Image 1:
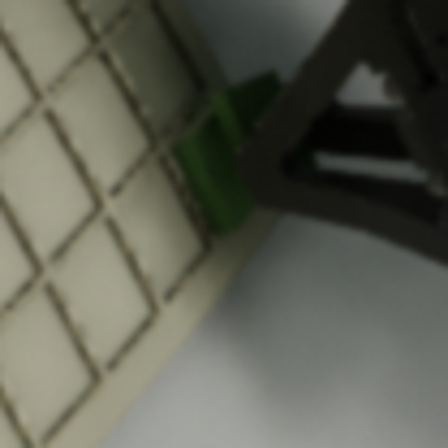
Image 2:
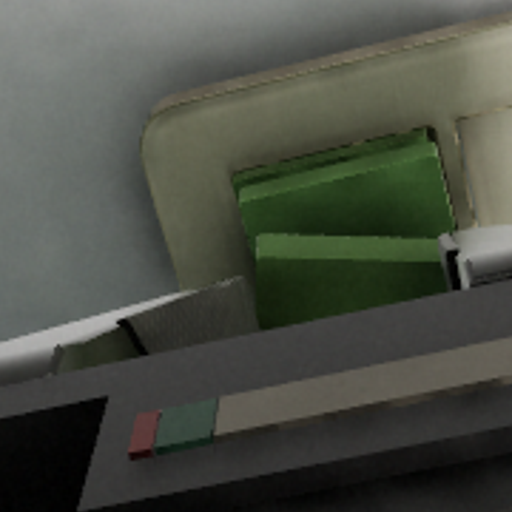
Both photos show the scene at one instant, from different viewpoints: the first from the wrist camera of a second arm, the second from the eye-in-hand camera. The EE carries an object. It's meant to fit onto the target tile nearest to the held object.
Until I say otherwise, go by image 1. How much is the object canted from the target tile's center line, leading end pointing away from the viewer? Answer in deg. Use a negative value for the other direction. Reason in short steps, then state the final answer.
If it were straight, the object would be seen about 53° from end-on
It's seen about 53° from end-on
Its tail end leans 53 - 53 = 0°
Answer: 0
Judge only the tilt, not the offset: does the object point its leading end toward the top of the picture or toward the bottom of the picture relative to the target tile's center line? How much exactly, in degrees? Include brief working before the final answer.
Leading end at [258, 136]
10 mm back along its center line: [284, 120]
If it were straight, that would be at [286, 125]
The difference has a component of 5.9 px toward the top of the picture
At about 4.4 px/mm, that's 5.9 / 4.4 = 1.3 mm
Its tail end leans asin(1.3 / 10) = 7° that way, so its leading end points toward the bottom of the picture
Answer: 7° down
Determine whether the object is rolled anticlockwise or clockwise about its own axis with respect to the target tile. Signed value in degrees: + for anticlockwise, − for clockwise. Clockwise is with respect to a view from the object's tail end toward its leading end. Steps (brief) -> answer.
Across its leading end, its midline runs from [235, 87] to [280, 185]
Matched to the target tile, that would run from [229, 93] to [286, 179]
So it's rolled about 17° clockwise
Answer: -17
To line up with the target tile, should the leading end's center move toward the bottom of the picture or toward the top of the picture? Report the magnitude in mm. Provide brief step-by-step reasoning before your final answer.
Leading end at [258, 136], target tile at [235, 159]
Gap along the axis ≈ 9.7 mm
Pushed straight on, it lands at [231, 146]
Its miss has a component of 13.5 px toward the top of the picture
Scale that way ≈ 4.23 px/mm
Offset = 13.5 / 4.23 = 3.2 mm
Answer: 3.2 mm down
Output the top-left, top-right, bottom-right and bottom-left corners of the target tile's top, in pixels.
[230, 89], [278, 178], [238, 231], [189, 139]
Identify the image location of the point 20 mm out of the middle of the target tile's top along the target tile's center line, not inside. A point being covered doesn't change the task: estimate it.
[291, 138]
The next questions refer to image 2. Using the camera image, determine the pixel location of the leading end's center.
[359, 326]
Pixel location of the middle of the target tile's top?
[361, 270]
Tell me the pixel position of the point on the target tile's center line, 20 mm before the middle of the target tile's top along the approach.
[365, 339]
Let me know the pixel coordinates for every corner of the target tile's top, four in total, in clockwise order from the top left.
[236, 201], [438, 152], [482, 335], [289, 380]
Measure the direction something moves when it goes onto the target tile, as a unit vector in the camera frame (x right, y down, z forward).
[0.00, -0.42, 0.91]
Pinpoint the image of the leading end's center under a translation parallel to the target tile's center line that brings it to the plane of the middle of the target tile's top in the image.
[357, 293]
